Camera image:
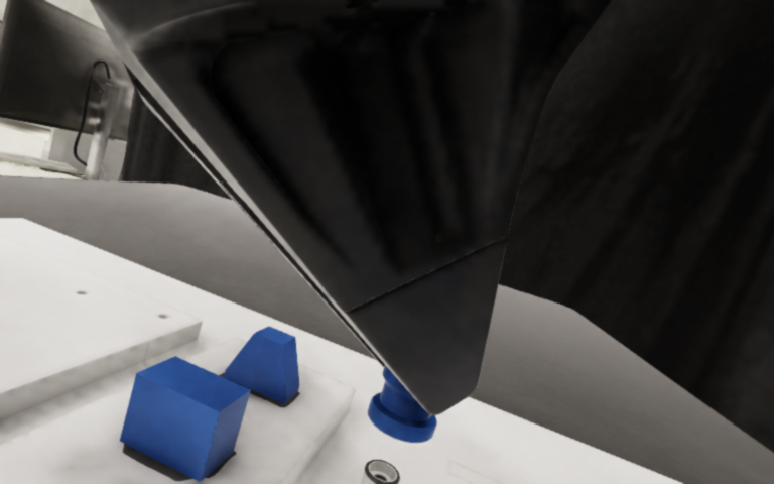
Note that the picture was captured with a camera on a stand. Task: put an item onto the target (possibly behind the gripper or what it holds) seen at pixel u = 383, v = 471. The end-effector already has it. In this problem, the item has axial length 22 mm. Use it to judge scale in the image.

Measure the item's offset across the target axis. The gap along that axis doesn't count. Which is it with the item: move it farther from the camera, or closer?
Move it farther from the camera, 7.5 mm.

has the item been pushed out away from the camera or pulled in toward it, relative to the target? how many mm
pulled in toward the camera, 7.5 mm

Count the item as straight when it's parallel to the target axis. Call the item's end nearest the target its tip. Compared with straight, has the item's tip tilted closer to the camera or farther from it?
Closer to the camera.
